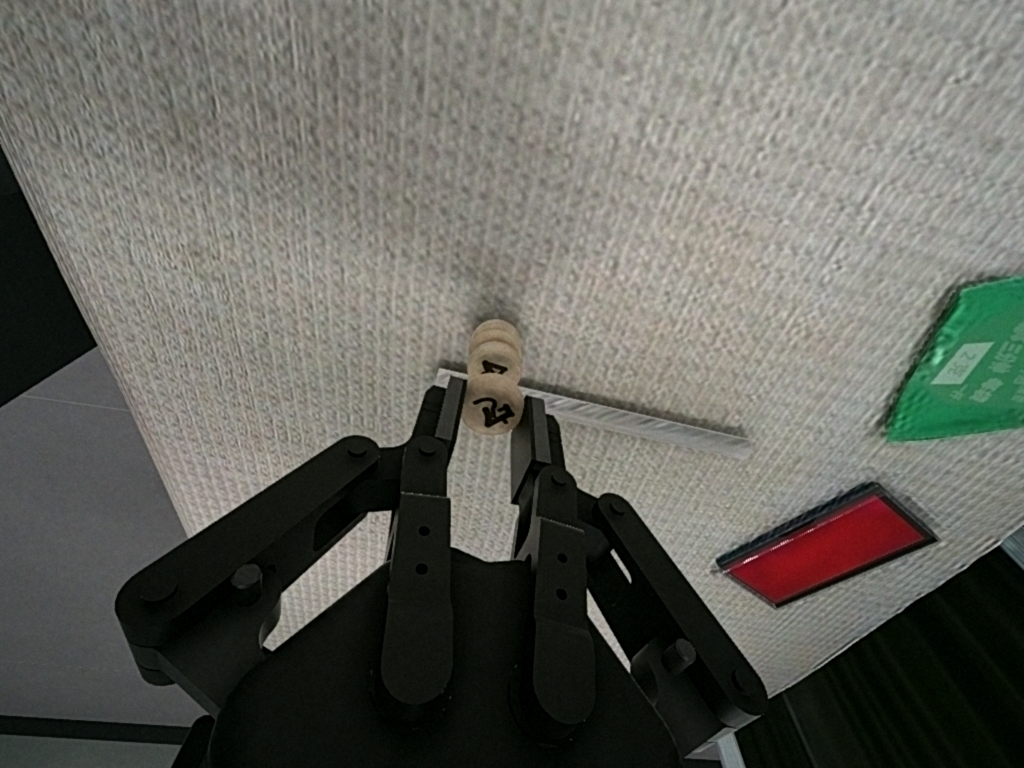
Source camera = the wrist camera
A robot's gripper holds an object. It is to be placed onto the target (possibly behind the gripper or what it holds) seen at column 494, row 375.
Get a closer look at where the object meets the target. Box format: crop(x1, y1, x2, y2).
crop(410, 300, 540, 430)
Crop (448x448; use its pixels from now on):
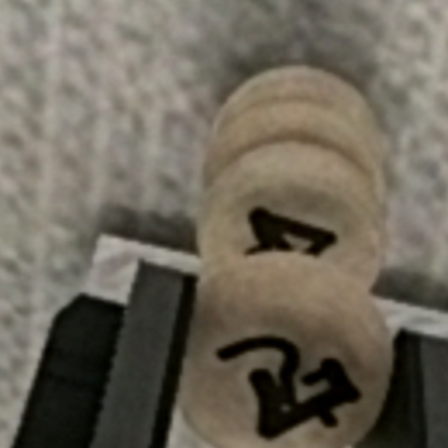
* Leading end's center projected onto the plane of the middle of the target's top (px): (292, 223)
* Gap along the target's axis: 22.9 mm
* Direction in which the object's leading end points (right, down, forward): [0.01, -0.57, 0.82]
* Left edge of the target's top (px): (200, 252)
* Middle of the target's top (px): (290, 259)
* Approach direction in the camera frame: [0.01, -0.58, 0.81]
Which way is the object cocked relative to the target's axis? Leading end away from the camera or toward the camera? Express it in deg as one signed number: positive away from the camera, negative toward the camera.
1
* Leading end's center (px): (283, 331)
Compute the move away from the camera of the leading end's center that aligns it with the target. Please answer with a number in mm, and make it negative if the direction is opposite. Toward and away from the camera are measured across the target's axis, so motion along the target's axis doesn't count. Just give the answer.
5.6
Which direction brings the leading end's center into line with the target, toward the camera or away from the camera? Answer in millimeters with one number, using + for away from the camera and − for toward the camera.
5.6
